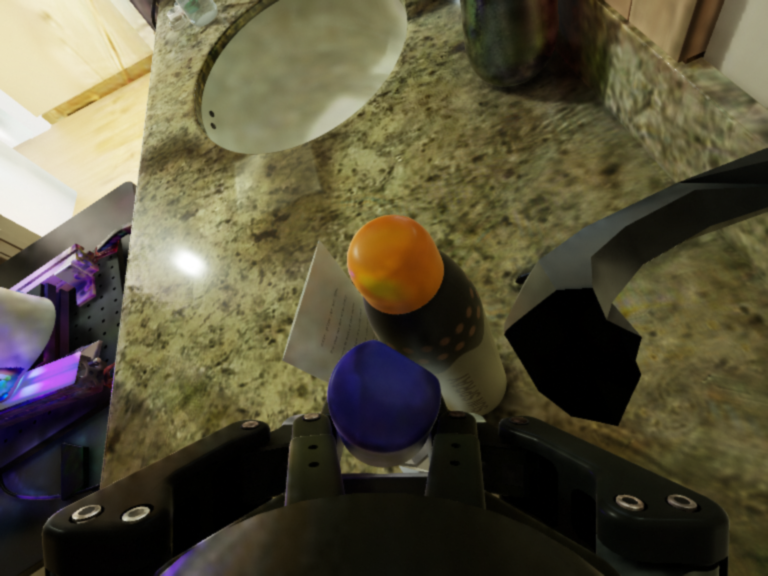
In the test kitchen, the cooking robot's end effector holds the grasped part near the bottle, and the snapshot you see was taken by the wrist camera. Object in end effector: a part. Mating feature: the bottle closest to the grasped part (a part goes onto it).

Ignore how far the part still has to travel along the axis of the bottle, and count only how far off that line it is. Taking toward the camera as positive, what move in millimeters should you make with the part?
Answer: 2 mm
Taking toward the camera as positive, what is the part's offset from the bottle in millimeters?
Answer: -2 mm
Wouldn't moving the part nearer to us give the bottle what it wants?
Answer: Yes
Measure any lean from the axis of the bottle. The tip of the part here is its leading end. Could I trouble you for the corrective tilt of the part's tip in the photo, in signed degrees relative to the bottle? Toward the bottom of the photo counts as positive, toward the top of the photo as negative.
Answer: -9°
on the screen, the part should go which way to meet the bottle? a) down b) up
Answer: a
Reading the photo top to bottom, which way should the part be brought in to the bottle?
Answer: Toward the bottom
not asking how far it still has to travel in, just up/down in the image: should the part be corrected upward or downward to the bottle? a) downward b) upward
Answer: a
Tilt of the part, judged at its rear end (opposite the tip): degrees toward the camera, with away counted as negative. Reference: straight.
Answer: 16°
